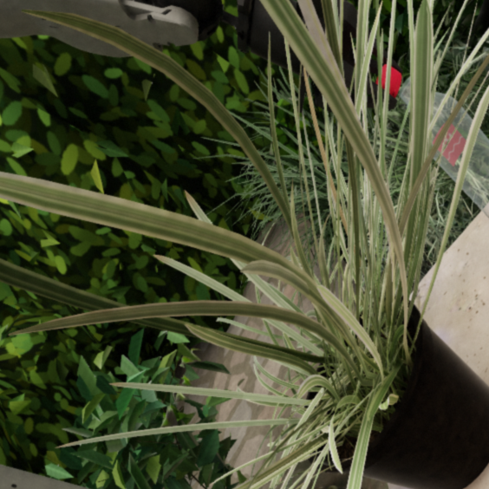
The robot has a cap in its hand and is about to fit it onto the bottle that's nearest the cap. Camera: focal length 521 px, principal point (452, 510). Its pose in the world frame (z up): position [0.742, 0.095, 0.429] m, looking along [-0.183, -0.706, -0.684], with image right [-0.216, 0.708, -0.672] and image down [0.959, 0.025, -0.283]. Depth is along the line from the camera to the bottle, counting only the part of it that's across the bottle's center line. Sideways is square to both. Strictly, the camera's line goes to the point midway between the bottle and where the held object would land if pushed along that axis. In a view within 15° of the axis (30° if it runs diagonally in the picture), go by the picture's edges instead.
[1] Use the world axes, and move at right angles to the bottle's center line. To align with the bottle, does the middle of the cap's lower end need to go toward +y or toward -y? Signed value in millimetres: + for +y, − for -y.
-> 5.4
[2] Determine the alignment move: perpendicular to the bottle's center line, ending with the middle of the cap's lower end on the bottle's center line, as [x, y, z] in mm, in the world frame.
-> [-10.6, 5.4, 0.0]
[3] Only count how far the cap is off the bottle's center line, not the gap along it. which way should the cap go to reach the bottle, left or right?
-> right
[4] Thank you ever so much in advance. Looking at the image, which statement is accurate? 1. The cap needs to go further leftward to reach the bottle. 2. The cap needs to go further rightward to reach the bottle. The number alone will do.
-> 2
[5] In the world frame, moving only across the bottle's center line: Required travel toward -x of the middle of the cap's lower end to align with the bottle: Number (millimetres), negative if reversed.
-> 10.6
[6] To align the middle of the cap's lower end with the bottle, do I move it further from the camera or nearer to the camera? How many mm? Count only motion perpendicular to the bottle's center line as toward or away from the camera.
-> Hard to tell from this view: probably between 4.0 mm nearer and 10.0 mm further. I'd look again from closer, or from another side.
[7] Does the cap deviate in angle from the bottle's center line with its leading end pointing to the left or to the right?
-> Right
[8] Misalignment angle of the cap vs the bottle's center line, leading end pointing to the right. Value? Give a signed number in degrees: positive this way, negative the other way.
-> 13
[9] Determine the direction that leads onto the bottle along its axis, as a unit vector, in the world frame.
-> [0.00, 0.00, -1.00]
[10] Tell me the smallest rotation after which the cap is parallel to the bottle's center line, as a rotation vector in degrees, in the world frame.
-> [-9, -9, 0]
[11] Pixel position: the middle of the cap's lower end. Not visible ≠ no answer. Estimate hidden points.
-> (394, 88)
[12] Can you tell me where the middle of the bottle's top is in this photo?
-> (406, 86)
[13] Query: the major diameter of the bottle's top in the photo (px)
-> 25 px
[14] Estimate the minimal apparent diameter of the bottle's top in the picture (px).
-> 8 px
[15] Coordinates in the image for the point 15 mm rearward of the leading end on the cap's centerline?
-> (382, 80)
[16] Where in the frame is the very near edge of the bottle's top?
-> (408, 89)
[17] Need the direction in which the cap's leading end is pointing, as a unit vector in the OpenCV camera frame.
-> [0.80, 0.14, 0.58]
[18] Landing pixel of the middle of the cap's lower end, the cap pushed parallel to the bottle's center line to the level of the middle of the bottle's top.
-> (400, 96)
